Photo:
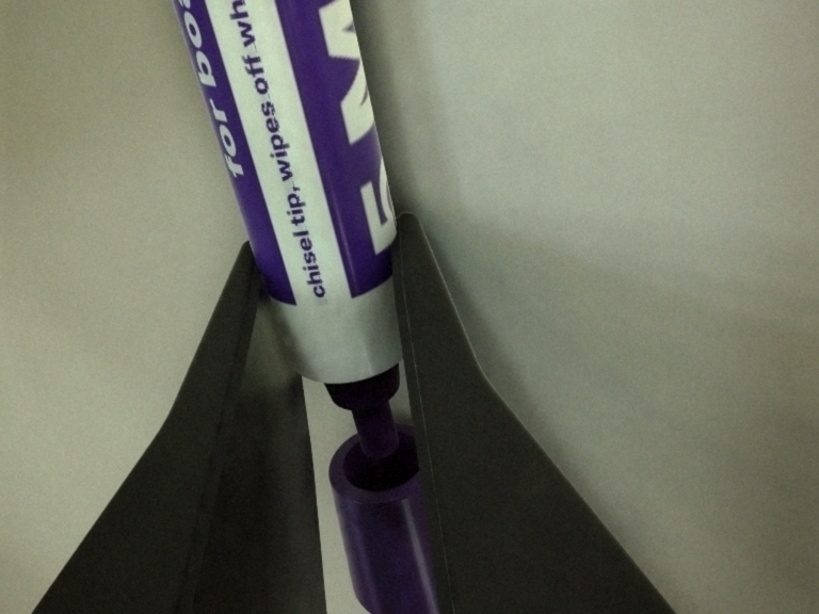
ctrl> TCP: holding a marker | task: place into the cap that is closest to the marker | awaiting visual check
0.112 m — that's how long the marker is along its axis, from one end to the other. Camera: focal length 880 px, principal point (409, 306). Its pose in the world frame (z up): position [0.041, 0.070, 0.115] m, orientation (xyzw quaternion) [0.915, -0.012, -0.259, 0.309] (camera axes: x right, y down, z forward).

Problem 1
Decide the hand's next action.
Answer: It's lined up and straight, so slide it straight in.
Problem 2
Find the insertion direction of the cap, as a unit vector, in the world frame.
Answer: [0.00, -1.00, 0.01]
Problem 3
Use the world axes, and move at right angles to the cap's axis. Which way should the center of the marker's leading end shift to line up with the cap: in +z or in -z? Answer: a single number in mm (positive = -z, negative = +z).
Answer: -0.1
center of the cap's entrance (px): (383, 460)
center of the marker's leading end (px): (383, 456)
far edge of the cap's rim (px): (376, 433)
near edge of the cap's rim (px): (391, 489)
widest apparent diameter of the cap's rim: 83 px
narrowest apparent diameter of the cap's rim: 57 px
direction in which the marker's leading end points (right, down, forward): [0.18, 0.82, 0.54]
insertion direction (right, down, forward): [0.18, 0.81, 0.55]
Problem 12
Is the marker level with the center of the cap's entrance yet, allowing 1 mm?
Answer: yes
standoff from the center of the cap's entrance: 0.7 mm
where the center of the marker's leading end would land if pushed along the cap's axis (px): (384, 459)
